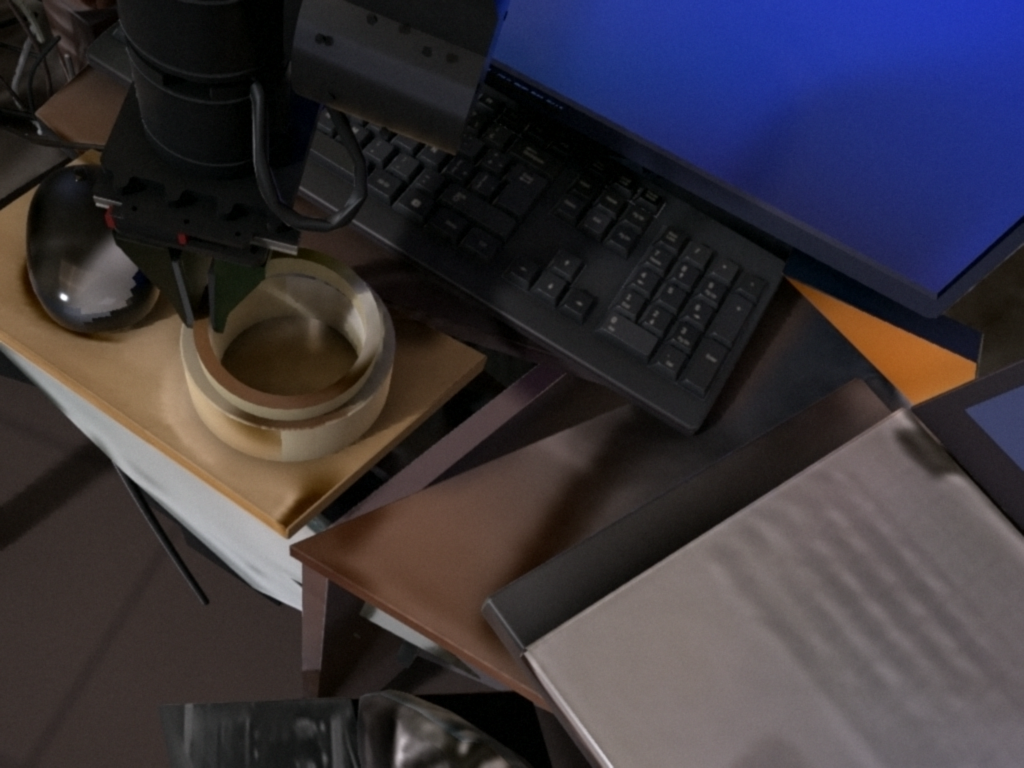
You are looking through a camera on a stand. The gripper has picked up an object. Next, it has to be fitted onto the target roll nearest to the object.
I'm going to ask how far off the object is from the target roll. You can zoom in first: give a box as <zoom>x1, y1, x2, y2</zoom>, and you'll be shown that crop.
<zoom>60, 170, 500, 610</zoom>
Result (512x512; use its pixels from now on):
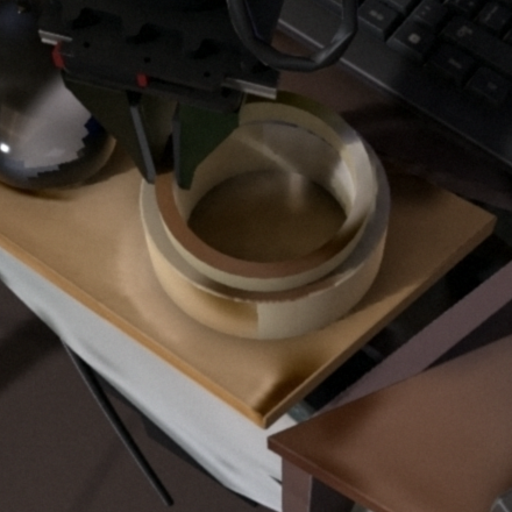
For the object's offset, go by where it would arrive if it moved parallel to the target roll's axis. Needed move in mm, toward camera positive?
-5.6 mm
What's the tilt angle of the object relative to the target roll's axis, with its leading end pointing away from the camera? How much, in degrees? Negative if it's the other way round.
7
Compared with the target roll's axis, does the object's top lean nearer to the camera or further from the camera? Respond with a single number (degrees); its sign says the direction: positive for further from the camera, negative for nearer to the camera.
-7
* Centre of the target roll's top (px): (268, 194)
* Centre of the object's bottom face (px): (267, 195)
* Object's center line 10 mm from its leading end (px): (266, 185)
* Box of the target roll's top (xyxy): [139, 97, 390, 302]
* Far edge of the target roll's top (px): (266, 96)
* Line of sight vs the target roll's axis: 32°
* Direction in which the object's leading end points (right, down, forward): [-0.21, 0.38, 0.90]
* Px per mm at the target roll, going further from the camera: 1.9
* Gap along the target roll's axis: 7.9 mm
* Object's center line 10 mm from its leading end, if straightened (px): (266, 182)
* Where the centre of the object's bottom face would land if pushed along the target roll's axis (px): (267, 204)
